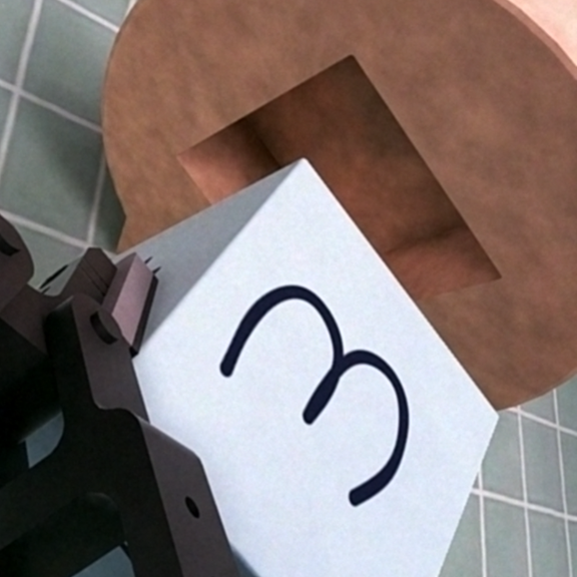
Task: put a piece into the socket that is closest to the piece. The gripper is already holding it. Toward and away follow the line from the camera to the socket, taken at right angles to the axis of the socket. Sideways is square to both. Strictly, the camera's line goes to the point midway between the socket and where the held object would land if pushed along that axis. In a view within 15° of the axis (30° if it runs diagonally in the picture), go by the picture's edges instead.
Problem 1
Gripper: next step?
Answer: Shift the piece 9.6 mm left and 7.2 mm farther from the camera. Then guide it straight in.
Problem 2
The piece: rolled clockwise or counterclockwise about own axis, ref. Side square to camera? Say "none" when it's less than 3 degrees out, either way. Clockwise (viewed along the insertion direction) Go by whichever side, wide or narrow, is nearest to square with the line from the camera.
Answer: Clockwise
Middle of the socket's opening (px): [324, 211]
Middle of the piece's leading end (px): [287, 327]
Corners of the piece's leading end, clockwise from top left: [115, 255], [305, 155], [501, 416], [274, 448]
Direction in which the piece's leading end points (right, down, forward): [0.52, -0.56, 0.64]
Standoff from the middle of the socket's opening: 47.1 mm
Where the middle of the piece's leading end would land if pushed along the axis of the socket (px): [365, 216]
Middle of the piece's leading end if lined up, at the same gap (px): [243, 317]
